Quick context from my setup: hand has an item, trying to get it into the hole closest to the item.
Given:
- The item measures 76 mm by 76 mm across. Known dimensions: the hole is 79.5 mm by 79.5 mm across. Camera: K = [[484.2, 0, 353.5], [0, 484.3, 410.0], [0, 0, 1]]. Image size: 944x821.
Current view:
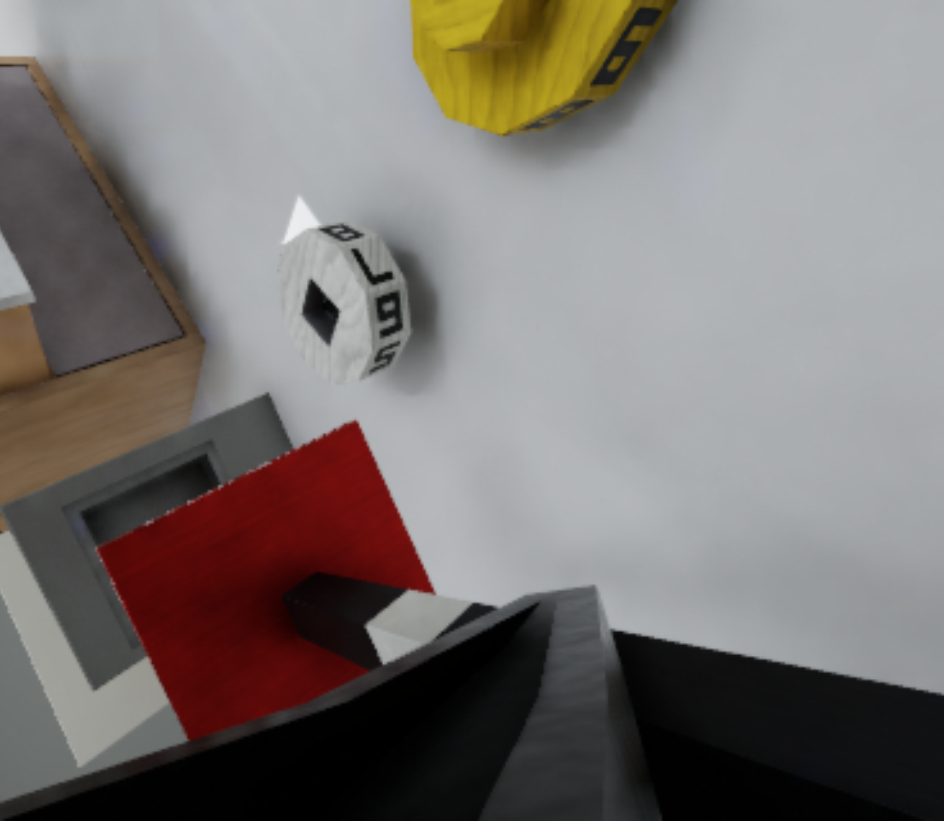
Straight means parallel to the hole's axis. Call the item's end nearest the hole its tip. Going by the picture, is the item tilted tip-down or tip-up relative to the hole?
tip-down
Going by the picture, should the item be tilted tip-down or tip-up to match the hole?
tip-up
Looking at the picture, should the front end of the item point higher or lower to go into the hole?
higher
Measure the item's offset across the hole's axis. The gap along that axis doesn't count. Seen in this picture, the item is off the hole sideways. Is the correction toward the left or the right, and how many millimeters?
Toward the right, 6.3 mm
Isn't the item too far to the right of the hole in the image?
No
